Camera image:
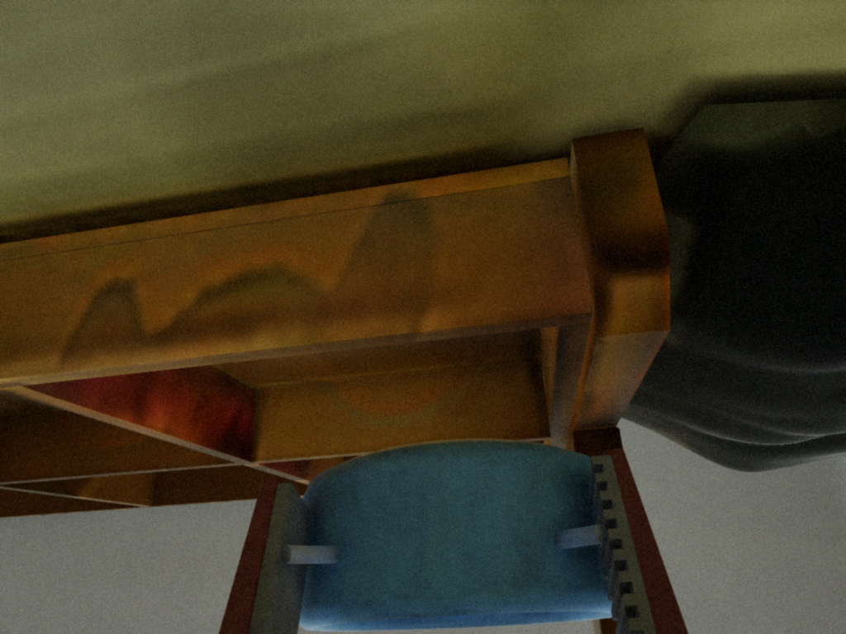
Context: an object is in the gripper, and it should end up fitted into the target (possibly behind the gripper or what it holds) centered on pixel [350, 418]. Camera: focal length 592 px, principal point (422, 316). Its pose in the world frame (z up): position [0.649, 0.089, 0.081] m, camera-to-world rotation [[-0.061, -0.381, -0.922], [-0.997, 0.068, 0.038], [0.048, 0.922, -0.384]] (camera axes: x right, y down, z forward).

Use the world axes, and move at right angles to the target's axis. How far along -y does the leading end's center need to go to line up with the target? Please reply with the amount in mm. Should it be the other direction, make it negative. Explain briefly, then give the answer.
Move right ≈ -30.6 mm, along [-0.09, -1.00, 0.00]
Move to the far side ≈ 4.7 mm, along [-1.00, 0.09, 0.00]
y: -30.6 × -1.0 + 4.7 × 0.09 = 31.0 mm
So: -31.0
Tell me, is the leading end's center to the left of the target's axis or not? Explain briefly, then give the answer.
Leading end at (455, 477), target at (350, 418)
Gap along the axis ≈ 19.8 mm
Pushed straight in, it lands at (451, 410)
Its miss has a component of 100.2 px right
Scale that way ≈ 3.27 px/mm
Offset = 100.2 / 3.27 = 30.6 mm
So: No
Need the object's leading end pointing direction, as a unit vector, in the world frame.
[-0.12, 0.00, -0.99]
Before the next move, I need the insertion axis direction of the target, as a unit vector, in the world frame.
[0.00, 0.00, -1.00]
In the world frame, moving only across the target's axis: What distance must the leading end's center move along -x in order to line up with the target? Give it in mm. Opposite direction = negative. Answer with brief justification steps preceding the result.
Move right ≈ -30.6 mm, along [-0.09, -1.00, 0.00]
Move to the far side ≈ 4.7 mm, along [-1.00, 0.09, 0.00]
x: -30.6 × -0.09 + 4.7 × -1.0 = -1.9 mm
So: 1.9
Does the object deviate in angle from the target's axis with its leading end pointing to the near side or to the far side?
Far side
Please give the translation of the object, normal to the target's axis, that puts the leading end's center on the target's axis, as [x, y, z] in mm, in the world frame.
[-2.0, 30.9, 0.0]
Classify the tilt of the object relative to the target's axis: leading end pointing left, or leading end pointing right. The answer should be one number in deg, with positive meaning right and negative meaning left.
1
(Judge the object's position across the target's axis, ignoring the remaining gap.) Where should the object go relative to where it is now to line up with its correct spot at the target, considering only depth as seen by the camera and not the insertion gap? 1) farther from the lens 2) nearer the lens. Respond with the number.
1
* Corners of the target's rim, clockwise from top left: (16, 386), (560, 325), (552, 437), (250, 462)
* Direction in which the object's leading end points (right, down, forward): [-0.04, -0.87, 0.49]
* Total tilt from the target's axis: 7°
